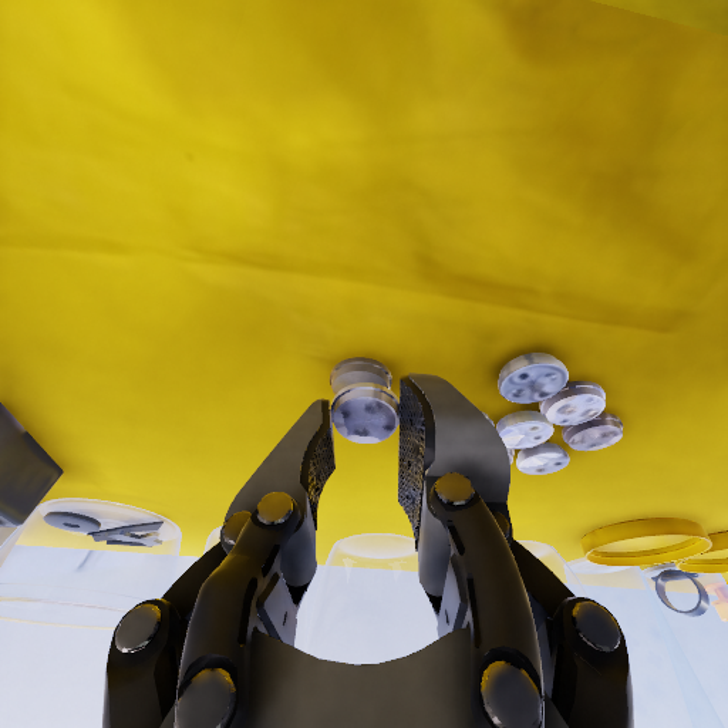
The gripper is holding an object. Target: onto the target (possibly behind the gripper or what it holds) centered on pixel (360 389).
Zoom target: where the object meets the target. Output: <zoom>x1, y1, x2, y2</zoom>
<zoom>280, 290, 440, 450</zoom>
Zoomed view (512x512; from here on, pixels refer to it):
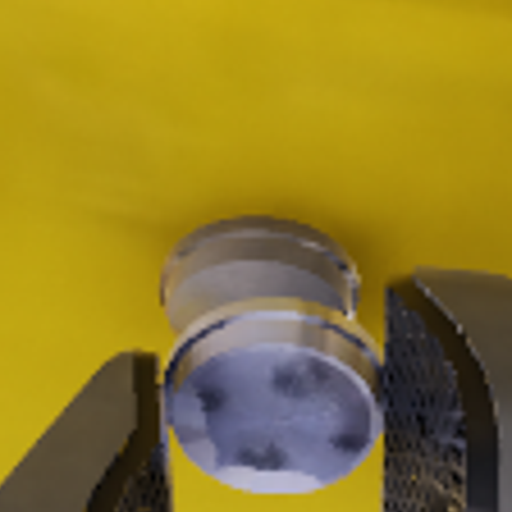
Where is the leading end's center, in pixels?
[276, 382]
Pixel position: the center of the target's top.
[257, 320]
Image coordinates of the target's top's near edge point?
[259, 259]
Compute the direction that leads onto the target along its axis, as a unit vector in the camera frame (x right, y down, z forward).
[0.02, -0.74, 0.67]
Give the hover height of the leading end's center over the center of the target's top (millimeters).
14
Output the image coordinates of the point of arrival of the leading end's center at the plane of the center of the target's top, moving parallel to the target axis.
[279, 287]
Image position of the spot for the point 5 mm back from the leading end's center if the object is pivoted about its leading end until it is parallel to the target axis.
[276, 419]
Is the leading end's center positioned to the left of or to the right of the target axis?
Right
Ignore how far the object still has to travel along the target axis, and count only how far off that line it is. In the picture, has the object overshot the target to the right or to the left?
It has overshot to the right.
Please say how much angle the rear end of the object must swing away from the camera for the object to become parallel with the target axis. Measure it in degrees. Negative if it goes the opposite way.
+12
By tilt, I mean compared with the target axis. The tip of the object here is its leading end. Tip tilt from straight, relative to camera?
12° away from the camera.
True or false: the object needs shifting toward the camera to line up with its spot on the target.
False
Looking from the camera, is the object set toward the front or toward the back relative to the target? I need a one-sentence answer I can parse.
It is set toward the front.
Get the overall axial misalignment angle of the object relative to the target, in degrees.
12
